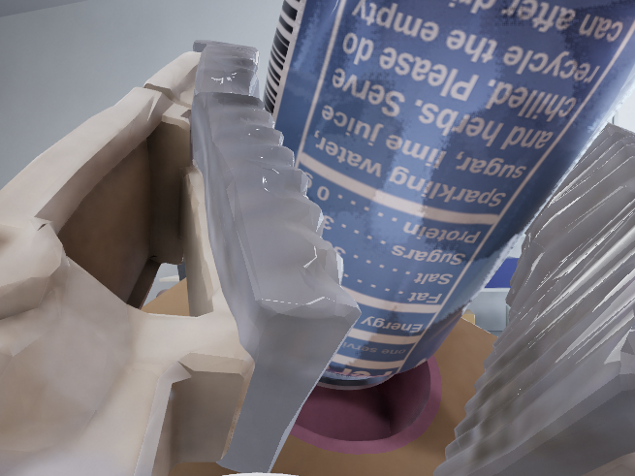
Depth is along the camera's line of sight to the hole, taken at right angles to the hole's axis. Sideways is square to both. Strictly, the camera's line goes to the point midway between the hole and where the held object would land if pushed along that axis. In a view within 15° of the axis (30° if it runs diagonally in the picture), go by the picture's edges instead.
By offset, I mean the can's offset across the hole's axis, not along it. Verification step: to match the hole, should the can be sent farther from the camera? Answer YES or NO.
YES
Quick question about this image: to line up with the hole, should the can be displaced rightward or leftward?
It should be displaced rightward.
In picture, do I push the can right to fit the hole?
Yes
